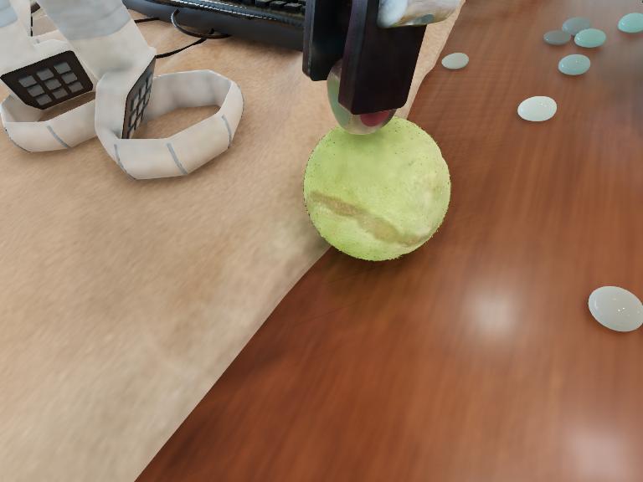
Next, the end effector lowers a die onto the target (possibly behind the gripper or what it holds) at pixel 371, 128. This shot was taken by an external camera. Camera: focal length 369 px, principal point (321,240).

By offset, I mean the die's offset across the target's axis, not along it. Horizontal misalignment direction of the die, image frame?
left

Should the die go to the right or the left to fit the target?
It should go to the right.

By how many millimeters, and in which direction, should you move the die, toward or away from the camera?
1.9 mm away from the camera
